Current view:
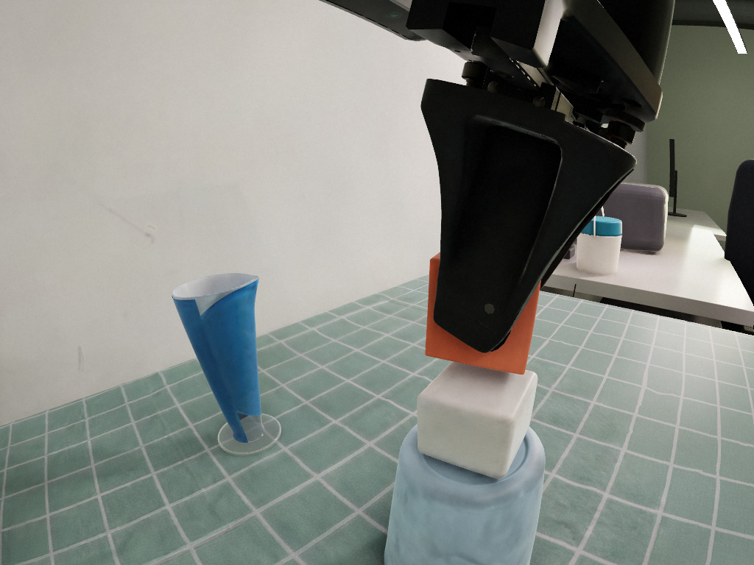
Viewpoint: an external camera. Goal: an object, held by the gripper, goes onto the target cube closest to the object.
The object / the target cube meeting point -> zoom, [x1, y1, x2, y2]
[350, 250, 570, 470]
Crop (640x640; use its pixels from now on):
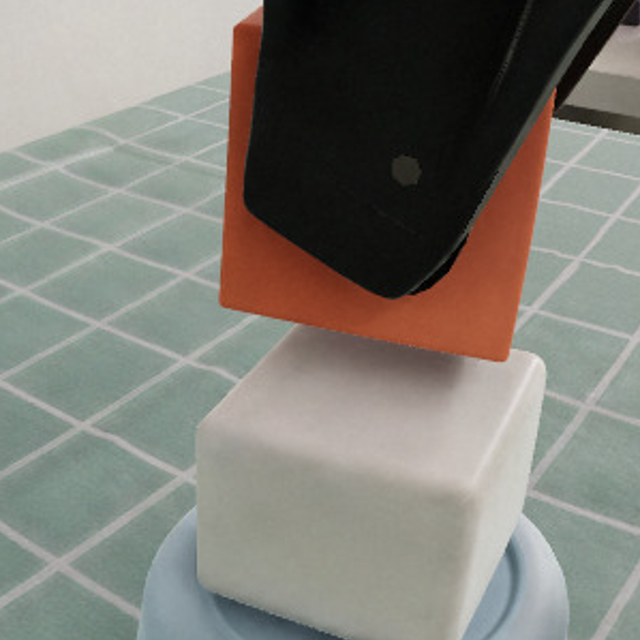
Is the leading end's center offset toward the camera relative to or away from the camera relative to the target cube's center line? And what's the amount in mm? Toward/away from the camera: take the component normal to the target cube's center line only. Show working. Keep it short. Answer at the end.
Leading end at [387, 272], target cube at [382, 386]
Gap along the axis ≈ 6.7 mm
Pushed straight on, it lands at [384, 318]
Its miss has a component of 68.0 px away from the camera
Scale that way ≈ 4.09 px/mm
Offset = 68.0 / 4.09 = 16.6 mm
So: 16.6 mm away
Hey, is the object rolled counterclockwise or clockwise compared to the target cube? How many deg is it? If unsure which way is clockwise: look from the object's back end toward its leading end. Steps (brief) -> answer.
Across its leading end, its midline runs from [259, 248] to [519, 296]
Matched to the target cube, that would run from [267, 239] to [515, 306]
So it's rolled about 10° counterclockwise
So: 10° counterclockwise
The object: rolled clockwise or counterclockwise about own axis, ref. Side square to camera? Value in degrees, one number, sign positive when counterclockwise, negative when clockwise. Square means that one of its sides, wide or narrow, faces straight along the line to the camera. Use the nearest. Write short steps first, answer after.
Across its leading end, its midline runs from [259, 248] to [519, 296]
Square to the camera, that would run from [255, 255] to [519, 287]
So it's rolled about 7° clockwise
So: -7
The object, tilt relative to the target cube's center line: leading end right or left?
Left
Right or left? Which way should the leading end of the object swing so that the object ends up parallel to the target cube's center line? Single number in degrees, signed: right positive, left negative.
4
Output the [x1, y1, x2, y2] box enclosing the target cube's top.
[192, 299, 549, 500]
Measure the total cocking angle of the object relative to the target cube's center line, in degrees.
4
